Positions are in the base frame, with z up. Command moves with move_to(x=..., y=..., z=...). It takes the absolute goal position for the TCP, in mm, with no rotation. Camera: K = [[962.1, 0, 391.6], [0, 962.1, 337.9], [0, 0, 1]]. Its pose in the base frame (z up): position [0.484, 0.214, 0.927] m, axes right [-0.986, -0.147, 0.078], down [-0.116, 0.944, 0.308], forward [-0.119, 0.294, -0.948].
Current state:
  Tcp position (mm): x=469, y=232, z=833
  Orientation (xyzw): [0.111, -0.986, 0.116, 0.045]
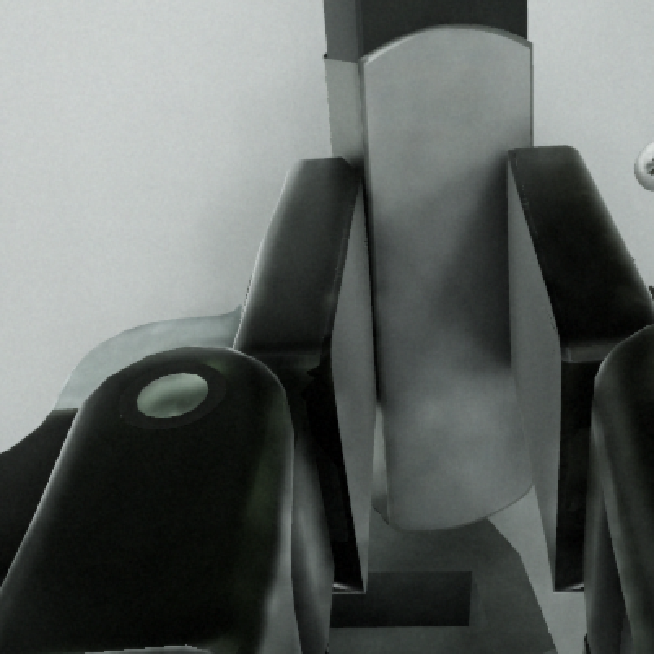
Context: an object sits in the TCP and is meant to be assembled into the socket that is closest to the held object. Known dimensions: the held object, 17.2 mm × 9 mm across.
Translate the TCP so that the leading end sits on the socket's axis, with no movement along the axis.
move_to(x=476, y=233, z=843)
